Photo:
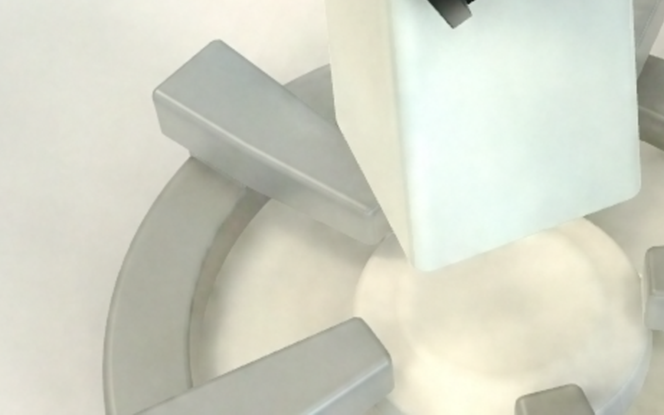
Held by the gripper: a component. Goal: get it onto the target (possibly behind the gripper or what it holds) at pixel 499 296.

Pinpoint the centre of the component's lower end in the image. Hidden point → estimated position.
(483, 153)
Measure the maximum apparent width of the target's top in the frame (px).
220
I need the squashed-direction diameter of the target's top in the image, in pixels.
181
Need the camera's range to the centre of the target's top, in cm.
24.2 cm
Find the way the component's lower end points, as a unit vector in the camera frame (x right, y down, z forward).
[0.12, 0.69, 0.71]
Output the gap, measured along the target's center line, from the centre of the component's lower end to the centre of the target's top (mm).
39
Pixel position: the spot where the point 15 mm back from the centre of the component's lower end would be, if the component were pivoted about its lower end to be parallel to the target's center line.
(482, 81)
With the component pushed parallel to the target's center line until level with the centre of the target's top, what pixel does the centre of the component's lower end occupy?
(483, 307)
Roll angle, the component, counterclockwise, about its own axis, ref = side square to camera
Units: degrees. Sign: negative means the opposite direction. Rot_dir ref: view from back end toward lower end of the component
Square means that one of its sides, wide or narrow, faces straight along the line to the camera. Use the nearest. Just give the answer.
20.6
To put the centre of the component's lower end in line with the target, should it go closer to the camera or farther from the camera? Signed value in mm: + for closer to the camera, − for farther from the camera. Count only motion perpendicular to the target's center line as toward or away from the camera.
-2
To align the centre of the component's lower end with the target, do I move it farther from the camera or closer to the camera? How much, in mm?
2 mm farther
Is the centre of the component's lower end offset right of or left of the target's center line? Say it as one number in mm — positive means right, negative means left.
-3
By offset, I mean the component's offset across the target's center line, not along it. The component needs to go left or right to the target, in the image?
Right
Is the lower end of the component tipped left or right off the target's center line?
right
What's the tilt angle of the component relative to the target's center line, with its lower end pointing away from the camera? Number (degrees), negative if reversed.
-2.9
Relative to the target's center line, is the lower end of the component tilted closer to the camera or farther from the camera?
closer
